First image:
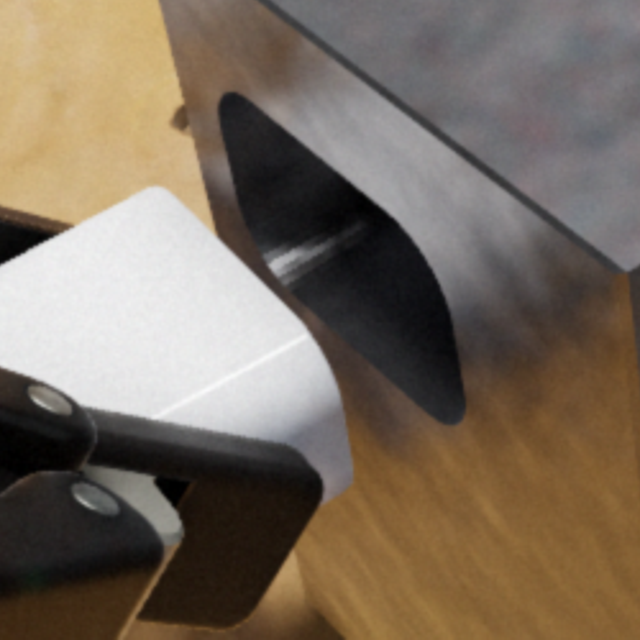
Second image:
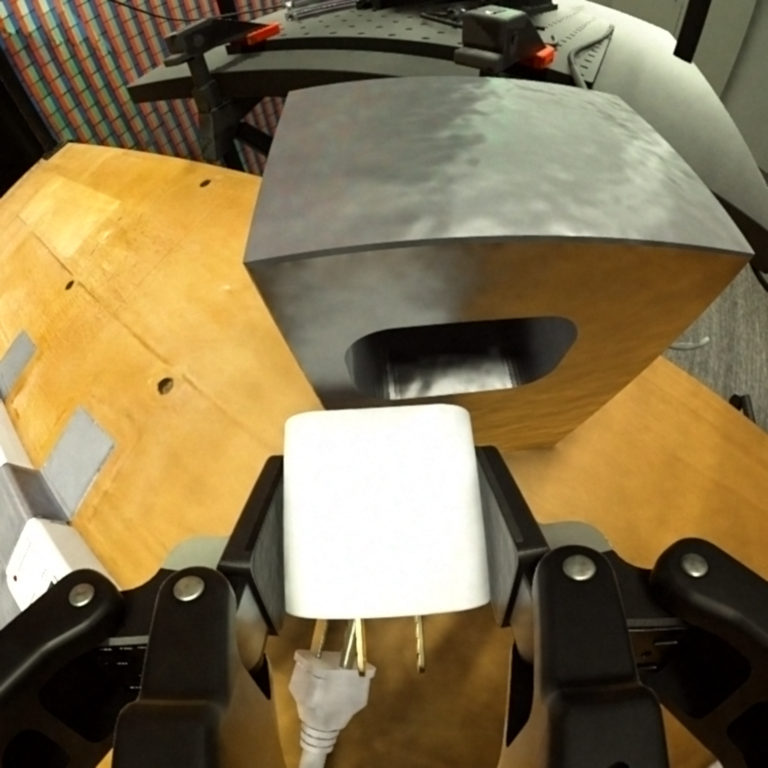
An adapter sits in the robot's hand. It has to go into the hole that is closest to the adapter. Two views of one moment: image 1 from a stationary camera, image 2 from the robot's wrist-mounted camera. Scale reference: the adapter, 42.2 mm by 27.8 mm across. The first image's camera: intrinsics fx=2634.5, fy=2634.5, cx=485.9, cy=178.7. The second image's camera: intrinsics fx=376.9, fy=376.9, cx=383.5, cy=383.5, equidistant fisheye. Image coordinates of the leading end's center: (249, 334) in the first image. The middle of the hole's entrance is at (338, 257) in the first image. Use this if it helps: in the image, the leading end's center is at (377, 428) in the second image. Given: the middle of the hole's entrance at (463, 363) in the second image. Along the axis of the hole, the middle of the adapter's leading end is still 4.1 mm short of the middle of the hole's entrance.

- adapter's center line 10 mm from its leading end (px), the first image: (177, 375)
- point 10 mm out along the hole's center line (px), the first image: (262, 301)
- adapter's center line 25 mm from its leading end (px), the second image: (383, 533)
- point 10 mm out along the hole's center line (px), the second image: (472, 412)
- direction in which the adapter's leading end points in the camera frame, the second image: [-0.06, -0.90, 0.43]
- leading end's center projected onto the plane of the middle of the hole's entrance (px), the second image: (376, 412)
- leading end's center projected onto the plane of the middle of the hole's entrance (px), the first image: (277, 318)
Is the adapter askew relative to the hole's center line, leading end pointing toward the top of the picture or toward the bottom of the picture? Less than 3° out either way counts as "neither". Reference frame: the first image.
neither
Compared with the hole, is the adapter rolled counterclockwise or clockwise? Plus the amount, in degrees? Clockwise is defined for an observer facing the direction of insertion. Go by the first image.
3° clockwise
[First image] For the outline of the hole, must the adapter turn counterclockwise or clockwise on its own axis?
counterclockwise
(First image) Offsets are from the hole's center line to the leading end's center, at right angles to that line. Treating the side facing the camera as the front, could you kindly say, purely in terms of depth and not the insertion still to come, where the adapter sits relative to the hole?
Behind it
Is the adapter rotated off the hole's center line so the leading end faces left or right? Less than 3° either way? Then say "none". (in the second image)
none
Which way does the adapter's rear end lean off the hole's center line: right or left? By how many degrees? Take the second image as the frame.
1° left
